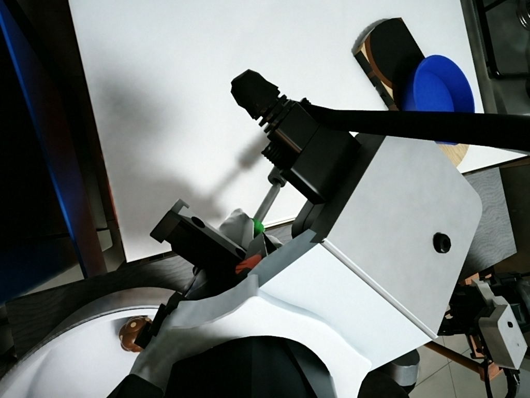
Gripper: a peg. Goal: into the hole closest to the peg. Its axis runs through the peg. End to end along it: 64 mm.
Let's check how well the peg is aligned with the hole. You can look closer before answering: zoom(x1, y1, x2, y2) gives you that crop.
zoom(230, 150, 330, 250)
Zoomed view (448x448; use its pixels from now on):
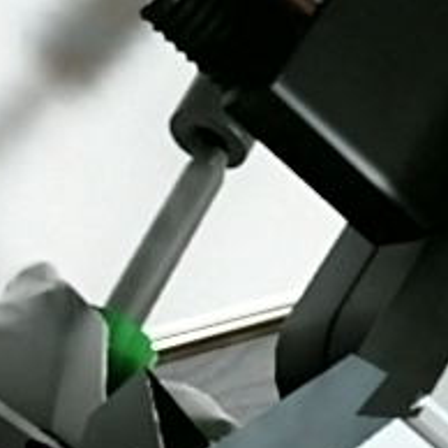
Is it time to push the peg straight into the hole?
Not yet. Shift the peg 2 mm left and 2 mm away from the camera. Then guide it straight in.
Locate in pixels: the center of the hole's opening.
(206, 141)
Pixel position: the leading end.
(217, 151)
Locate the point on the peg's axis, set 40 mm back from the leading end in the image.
(109, 338)
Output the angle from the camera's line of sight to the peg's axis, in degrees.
59 degrees
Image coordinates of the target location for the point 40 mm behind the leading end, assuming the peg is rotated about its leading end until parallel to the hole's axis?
(112, 339)
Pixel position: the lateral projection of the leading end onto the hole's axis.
(202, 149)
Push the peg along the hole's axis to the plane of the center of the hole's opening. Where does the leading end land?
(221, 143)
